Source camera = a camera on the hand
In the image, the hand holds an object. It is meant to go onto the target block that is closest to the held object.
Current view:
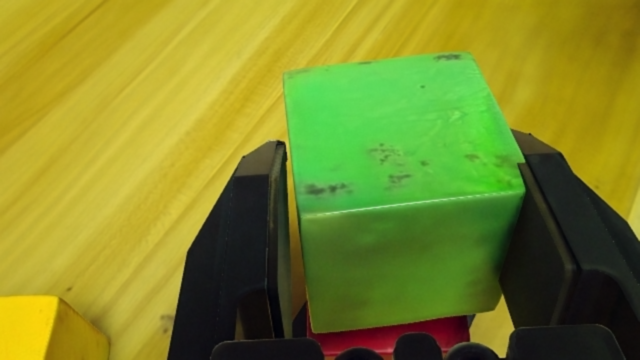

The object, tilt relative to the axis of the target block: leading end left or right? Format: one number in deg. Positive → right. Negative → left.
2
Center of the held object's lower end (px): [387, 247]
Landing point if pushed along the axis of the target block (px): [384, 274]
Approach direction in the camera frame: [0.04, 0.56, 0.83]

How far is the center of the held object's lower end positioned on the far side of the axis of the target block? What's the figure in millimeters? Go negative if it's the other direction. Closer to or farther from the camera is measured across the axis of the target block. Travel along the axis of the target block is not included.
0.4

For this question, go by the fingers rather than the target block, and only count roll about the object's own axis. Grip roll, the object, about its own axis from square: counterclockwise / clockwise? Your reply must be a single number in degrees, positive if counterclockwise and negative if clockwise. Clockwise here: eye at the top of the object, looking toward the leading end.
6
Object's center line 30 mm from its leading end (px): [393, 156]

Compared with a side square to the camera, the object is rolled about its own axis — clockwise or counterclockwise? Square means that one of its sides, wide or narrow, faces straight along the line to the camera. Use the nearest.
Counterclockwise
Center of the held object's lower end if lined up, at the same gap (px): [386, 249]
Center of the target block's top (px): [383, 275]
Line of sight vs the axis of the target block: 25°
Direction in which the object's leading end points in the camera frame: [0.05, 0.68, 0.73]
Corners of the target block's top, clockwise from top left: [305, 211], [449, 205], [474, 350], [306, 356]

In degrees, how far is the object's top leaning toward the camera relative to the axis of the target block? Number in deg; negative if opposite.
-9

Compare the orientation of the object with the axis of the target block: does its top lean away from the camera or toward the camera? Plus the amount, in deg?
Away, 9°

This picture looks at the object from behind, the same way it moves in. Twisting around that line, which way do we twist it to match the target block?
Clockwise.

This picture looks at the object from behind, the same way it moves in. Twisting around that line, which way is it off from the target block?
Counterclockwise.
